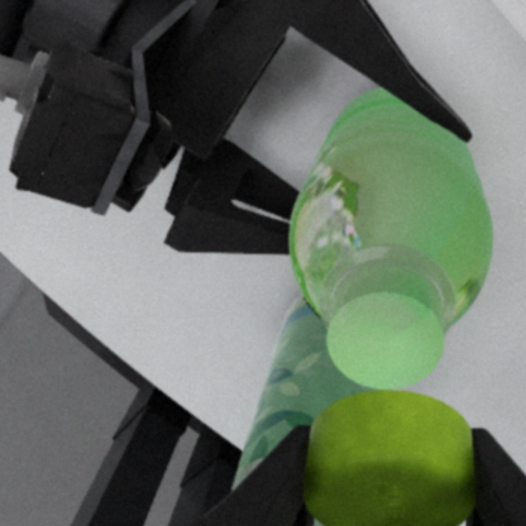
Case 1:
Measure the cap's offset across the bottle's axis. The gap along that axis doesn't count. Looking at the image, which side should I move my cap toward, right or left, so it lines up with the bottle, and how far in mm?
Left, 1.8 mm
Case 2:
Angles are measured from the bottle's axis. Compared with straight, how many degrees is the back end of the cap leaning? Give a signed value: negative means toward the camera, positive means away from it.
+8°
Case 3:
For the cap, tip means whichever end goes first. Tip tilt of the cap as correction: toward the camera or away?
As correction, the tip should be tilted 8° away from the camera.
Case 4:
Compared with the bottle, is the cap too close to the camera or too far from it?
Too far
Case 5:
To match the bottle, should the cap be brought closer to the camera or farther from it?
Closer
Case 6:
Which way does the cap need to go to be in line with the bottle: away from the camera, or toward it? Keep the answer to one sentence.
It needs to go toward the camera.
